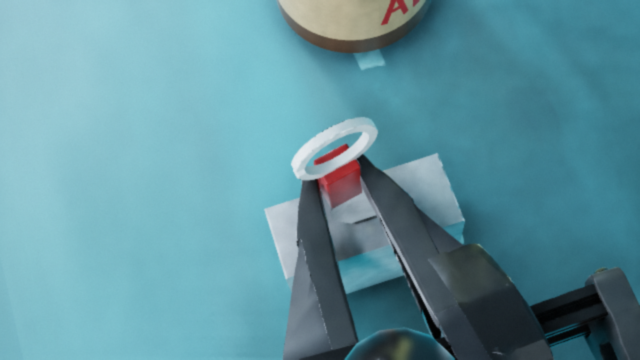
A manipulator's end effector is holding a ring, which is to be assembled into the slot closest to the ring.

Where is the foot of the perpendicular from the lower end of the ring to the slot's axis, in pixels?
[367, 202]
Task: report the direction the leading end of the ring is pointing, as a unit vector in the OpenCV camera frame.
[0.07, 0.33, 0.94]
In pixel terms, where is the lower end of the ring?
[341, 189]
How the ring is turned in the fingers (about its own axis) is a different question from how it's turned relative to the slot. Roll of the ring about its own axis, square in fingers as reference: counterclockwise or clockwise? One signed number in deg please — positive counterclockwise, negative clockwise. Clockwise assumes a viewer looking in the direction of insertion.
9
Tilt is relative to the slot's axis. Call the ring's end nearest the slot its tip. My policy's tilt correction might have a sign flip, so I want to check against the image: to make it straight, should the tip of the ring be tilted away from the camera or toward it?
The tip should be tilted toward the camera.
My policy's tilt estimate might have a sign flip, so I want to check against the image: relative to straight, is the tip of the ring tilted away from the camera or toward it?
The tip is tilted away from the camera.
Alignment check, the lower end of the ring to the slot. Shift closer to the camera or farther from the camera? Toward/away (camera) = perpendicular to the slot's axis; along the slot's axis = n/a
Closer
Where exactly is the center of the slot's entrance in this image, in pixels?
[367, 204]
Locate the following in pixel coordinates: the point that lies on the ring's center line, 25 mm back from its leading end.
[337, 166]
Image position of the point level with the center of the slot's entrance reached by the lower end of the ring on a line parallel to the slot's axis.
[341, 191]
